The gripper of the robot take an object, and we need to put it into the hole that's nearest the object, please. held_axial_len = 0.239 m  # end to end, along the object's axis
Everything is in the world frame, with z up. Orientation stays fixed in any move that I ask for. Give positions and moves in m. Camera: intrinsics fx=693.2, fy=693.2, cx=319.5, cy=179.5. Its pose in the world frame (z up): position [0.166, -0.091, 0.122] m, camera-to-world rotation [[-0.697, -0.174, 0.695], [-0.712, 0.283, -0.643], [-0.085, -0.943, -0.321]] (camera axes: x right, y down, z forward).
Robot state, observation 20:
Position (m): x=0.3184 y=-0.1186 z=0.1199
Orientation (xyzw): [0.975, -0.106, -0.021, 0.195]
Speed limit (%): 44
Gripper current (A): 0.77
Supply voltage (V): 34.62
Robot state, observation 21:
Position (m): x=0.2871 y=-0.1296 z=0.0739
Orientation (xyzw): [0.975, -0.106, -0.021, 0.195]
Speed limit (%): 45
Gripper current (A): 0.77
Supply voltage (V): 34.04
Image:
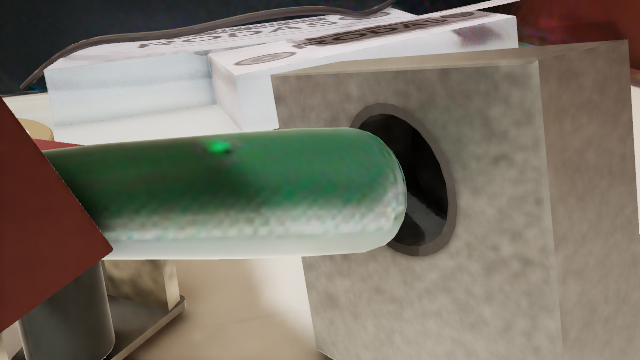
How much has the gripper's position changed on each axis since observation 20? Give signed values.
x=-0.0313 y=-0.0110 z=-0.0460

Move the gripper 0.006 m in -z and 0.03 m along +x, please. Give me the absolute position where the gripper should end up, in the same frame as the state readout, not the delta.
x=0.3171 y=-0.1296 z=0.0679
